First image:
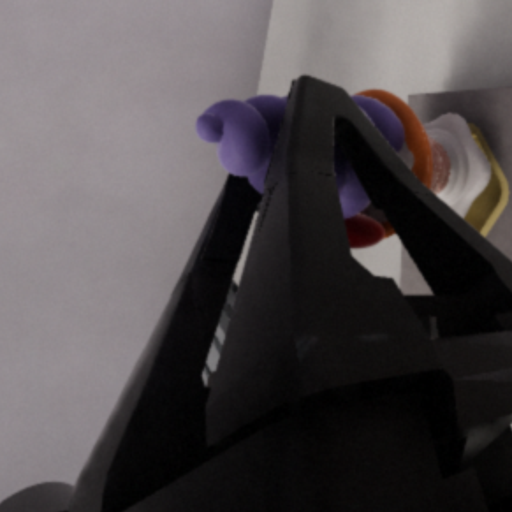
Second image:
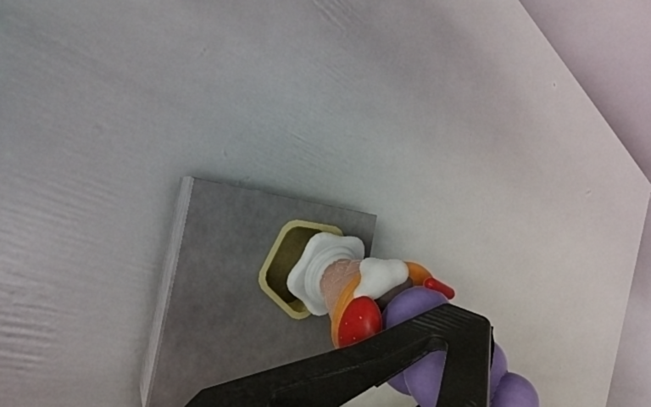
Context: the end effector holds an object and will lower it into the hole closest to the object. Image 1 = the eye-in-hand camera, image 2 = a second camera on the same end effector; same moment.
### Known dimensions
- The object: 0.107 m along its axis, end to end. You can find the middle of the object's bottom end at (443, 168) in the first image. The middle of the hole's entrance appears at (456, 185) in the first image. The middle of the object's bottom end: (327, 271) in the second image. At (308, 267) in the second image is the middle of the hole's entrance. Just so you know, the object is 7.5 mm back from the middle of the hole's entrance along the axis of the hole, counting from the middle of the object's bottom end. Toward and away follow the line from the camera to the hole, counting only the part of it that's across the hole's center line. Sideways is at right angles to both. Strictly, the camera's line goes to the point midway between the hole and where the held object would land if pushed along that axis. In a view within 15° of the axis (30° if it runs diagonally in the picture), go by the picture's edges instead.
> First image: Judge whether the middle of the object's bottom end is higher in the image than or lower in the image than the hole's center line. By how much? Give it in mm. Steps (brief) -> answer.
Leading end at (443, 168), hole at (456, 185)
Gap along the axis ≈ 7.5 mm
Pushed straight in, it lands at (456, 168)
Its miss has a component of 16.9 px toward the top of the picture
Scale that way ≈ 2.52 px/mm
Offset = 16.9 / 2.52 = 6.7 mm
Answer: Higher, 6.7 mm
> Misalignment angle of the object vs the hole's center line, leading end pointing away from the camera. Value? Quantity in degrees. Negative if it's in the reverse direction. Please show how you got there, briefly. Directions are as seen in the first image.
If it were straight, the object would be seen about 44° from end-on
It's seen about 34° from end-on
Its rear end leans 44 - 34 = 10° nearer to the camera, so its leading end points further from the camera
Answer: 10
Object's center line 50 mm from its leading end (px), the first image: (353, 165)
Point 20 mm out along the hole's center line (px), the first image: (420, 186)
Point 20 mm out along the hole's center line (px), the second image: (330, 277)
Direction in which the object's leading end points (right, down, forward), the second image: [-0.51, -0.22, 0.83]
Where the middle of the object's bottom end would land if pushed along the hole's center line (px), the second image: (319, 267)
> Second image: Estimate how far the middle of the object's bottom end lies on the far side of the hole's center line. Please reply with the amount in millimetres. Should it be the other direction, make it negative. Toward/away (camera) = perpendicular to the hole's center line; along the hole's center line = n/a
6.4
